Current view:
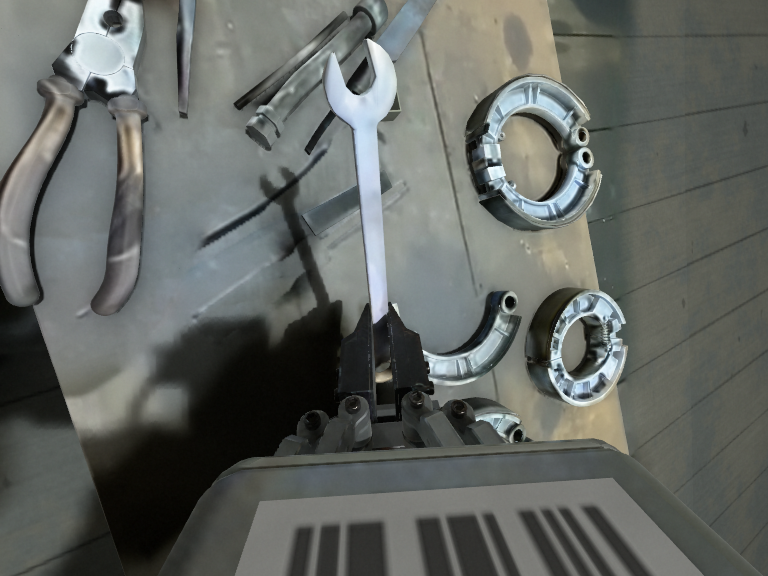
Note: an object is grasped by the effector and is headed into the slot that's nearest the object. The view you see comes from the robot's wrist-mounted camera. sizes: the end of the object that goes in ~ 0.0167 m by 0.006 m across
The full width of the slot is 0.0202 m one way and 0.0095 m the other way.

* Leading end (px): (383, 378)
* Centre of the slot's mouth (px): (386, 416)
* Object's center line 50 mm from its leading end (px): (378, 304)
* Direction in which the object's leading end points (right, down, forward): [0.05, 0.84, 0.54]
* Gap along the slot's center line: 26.2 mm
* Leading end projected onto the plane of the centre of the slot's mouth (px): (386, 413)
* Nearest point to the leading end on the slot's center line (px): (383, 380)
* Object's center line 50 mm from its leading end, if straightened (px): (376, 296)

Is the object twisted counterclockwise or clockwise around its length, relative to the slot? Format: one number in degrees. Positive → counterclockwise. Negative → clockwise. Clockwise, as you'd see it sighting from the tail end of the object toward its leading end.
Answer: 18

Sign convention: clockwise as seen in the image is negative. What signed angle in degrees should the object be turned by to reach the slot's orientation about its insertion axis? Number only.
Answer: -18

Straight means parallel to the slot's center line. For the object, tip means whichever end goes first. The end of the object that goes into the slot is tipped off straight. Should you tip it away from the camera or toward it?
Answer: toward

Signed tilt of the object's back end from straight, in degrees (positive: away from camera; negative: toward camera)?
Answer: -9°

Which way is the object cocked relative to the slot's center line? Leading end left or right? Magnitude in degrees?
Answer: 0°

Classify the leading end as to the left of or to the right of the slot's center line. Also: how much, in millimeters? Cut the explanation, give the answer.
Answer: 0.0 mm

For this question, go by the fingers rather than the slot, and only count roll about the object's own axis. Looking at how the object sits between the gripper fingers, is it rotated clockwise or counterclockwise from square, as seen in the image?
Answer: Counterclockwise

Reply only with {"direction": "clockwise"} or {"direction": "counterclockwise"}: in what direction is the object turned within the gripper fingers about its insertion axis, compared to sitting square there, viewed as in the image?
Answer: {"direction": "counterclockwise"}
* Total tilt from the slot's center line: 9°
